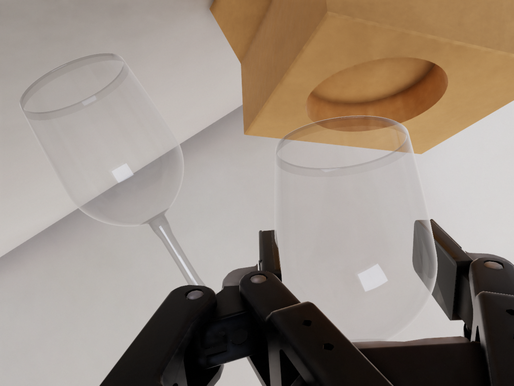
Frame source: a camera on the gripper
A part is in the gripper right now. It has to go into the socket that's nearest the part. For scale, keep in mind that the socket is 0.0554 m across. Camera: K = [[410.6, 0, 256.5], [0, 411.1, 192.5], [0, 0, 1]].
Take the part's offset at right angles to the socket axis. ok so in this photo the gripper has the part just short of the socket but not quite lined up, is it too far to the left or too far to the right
too far to the left

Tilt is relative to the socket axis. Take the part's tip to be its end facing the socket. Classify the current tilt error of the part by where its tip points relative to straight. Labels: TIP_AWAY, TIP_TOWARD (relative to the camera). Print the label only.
TIP_TOWARD

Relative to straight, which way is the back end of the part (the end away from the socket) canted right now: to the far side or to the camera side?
Far side
